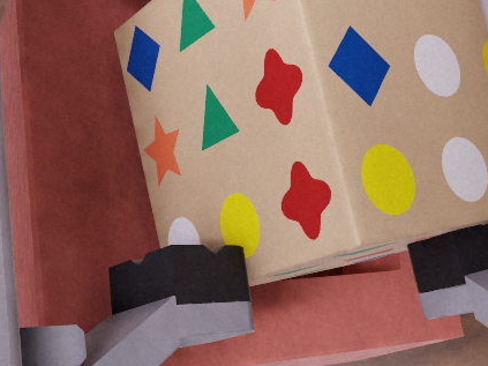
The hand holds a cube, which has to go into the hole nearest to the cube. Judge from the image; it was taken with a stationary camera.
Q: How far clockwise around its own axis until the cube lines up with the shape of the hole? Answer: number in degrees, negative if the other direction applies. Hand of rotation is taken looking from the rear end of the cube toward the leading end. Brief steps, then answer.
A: Across its leading end, its midline runs from (225, 33) to (283, 279)
Matched to the hole, that would run from (239, 35) to (269, 281)
So it's rolled about 8° counterclockwise
Answer: 8

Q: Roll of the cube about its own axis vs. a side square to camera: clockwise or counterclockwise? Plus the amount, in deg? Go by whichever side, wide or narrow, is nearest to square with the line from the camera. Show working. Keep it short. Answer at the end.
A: Across its leading end, its midline runs from (225, 33) to (283, 279)
Square to the camera, that would run from (196, 37) to (309, 268)
So it's rolled about 16° clockwise
Answer: clockwise, 16 degrees

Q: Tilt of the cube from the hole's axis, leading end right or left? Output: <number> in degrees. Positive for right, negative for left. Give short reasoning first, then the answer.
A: Leading end at (254, 154)
50 mm back along its center line: (411, 77)
If it were straight, that would be at (361, 65)
The difference has a component of 55.0 px right
At about 5.08 px/mm, that's 55.0 / 5.08 = 10.8 mm
Its rear end leans asin(10.8 / 50) = 12° that way, so its leading end points left
Answer: -12

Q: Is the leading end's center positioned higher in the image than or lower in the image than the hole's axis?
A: lower

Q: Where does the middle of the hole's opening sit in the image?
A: (276, 157)

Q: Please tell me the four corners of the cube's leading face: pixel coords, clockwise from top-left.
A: (111, 30), (320, 36), (375, 259), (170, 304)

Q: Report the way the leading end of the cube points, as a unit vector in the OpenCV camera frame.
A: [-0.64, 0.26, 0.72]

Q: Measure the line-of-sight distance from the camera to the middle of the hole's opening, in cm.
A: 20.7 cm

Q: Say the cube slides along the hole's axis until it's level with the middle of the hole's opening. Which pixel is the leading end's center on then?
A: (237, 167)

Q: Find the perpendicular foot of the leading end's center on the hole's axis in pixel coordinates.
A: (294, 144)
